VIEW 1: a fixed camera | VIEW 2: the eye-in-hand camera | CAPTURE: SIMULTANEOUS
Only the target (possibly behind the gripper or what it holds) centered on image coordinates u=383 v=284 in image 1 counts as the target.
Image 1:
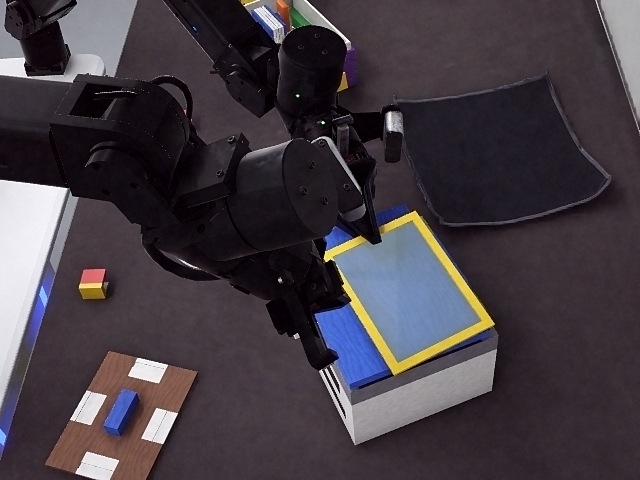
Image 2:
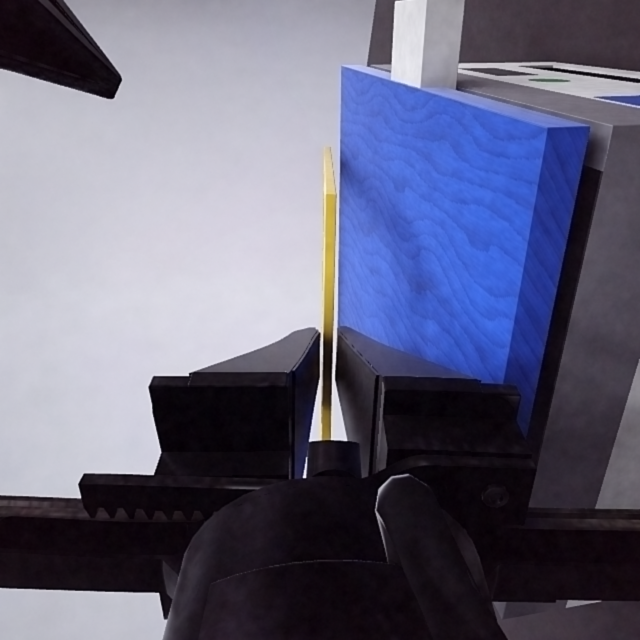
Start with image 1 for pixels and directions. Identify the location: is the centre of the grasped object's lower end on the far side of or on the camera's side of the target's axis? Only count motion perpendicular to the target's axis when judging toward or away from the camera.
Camera's side

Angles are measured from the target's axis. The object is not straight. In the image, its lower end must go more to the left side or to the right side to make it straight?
right

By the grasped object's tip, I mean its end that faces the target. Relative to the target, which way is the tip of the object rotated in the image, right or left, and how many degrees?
Left, 3.8 degrees

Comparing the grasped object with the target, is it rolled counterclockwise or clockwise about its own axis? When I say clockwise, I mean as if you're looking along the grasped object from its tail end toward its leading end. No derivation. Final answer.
Counterclockwise

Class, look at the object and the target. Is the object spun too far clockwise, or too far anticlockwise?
anticlockwise

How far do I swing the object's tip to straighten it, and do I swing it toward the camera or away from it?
10.5°, toward the camera
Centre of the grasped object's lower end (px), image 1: (405, 289)
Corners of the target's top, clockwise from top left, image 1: (279, 246), (412, 200), (499, 326), (349, 384)
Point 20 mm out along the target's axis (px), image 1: (383, 271)
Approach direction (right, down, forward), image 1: [0.08, 0.67, 0.74]
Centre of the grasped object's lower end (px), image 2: (330, 288)
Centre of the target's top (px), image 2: (389, 290)
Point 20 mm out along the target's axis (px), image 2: (338, 294)
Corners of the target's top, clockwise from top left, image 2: (340, 64), (548, 125), (460, 627), (336, 344)
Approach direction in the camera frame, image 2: [0.98, -0.09, 0.17]
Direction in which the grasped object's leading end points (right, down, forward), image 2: [1.00, 0.01, 0.00]
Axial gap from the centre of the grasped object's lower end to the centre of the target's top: 17.6 mm
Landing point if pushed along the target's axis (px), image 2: (369, 285)
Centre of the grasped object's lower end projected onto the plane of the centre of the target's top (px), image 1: (405, 301)

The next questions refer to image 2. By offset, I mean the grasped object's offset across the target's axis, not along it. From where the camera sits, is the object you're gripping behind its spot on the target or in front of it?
Behind

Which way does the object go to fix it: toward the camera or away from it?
Toward the camera, 29.0 mm.
